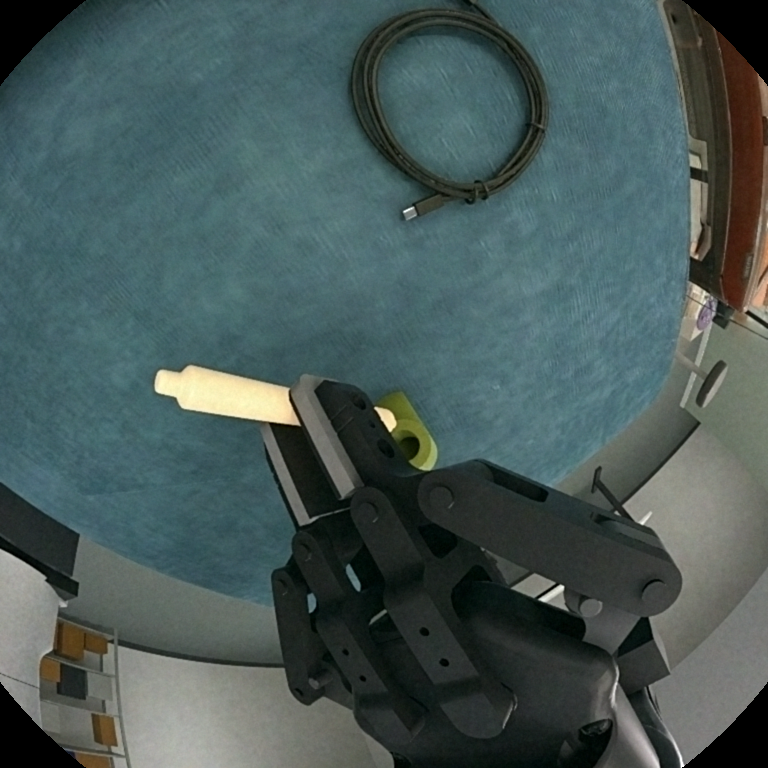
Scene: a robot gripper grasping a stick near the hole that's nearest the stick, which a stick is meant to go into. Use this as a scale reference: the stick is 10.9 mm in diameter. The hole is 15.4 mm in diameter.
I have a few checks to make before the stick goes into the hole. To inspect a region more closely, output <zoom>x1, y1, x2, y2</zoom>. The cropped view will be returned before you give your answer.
<zoom>350, 370, 460, 480</zoom>
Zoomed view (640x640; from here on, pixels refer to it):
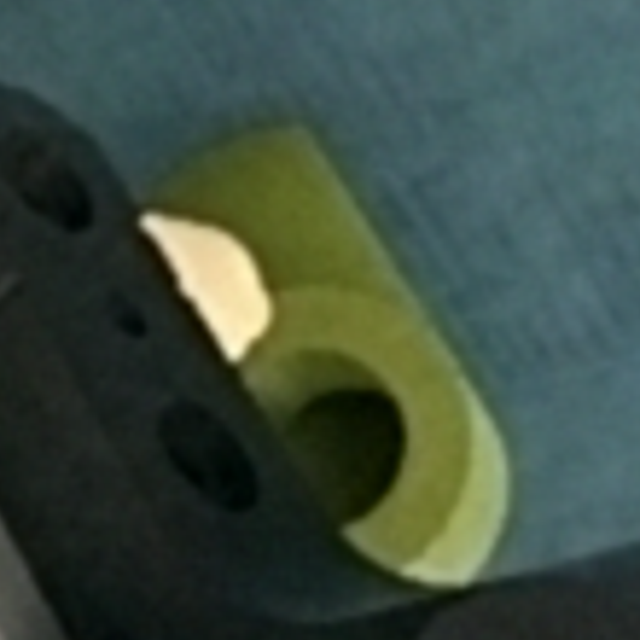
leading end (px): [249, 311]
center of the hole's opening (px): [313, 440]
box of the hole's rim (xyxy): [221, 348, 407, 534]
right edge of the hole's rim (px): [407, 437]
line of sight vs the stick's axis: 35 degrees
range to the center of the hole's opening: 16.2 cm
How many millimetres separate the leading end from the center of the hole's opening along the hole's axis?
Hard to tell from nearly end-on: about 8 to 25 mm. A look from the side would settle it.
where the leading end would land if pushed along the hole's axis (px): [290, 349]
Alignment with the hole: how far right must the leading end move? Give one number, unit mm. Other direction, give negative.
+1.8
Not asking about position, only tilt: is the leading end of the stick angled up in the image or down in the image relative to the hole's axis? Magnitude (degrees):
Unclear from this view: probably between 27 degrees up and 1 degree down. A closer look or another angle would help.
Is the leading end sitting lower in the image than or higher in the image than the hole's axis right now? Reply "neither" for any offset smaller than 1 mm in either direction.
higher
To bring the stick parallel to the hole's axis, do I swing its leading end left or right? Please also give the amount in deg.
Hard to tell from this view: probably between 38 degrees left and 10 degrees left. I'd look again from closer, or from another side.
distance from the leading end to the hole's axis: 8.0 mm
